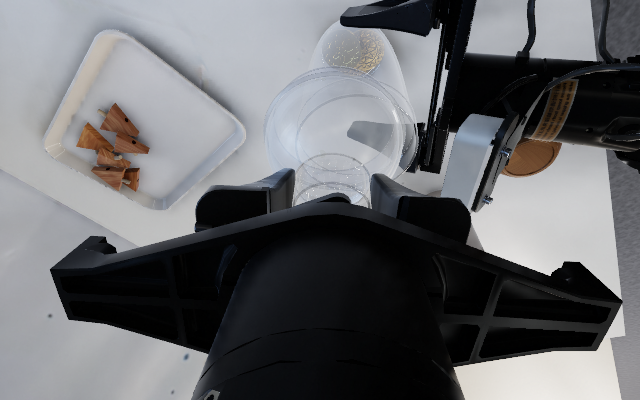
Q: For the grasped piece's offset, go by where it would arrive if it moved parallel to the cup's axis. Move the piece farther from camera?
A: Yes

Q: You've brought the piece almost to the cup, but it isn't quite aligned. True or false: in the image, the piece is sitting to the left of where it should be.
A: True

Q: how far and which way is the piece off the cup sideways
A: 14 mm left
